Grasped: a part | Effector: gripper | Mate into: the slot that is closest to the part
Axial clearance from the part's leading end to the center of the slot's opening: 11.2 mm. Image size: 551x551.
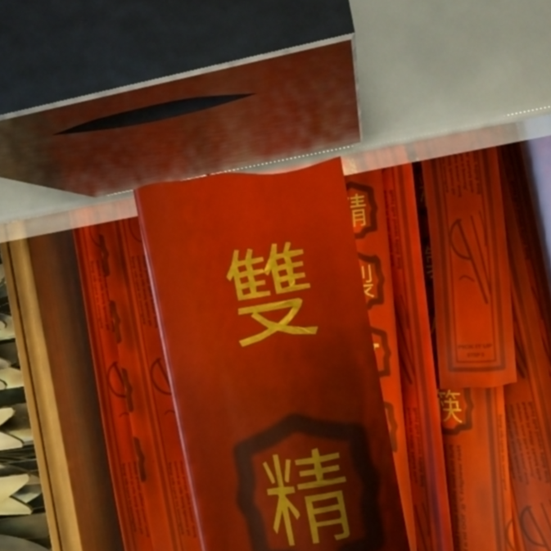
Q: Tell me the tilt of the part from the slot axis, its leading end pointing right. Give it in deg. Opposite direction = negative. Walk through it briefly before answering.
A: Leading end at [234, 168]
30 mm back along its center line: [276, 397]
If it were straight, that would be at [277, 401]
The difference has a component of 0.6 px right
At about 7.82 px/mm, that's 0.6 / 7.82 = 0.1 mm
Its rear end leans asin(0.1 / 30) = 0° that way
So: 0
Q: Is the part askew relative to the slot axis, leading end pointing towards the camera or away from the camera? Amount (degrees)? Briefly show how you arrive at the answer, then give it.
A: If it were straight, the part would be seen about 81° from end-on
It's seen about 85° from end-on
Its rear end leans 85 - 81 = 4° away from the camera, so its leading end points towards the camera
So: Towards, 4°
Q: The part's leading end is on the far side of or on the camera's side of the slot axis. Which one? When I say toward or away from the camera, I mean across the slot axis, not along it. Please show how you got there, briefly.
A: Leading end at [234, 168], slot at [152, 113]
Gap along the axis ≈ 11.2 mm
Pushed straight in, it lands at [218, 82]
Its miss has a component of 20.5 px towards the camera
Scale that way ≈ 2.08 px/mm
Offset = 20.5 / 2.08 = 9.9 mm
So: Camera's side
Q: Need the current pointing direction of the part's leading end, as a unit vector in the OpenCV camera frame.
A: [-0.18, -0.98, -0.05]
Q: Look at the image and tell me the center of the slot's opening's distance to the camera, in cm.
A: 9.8 cm
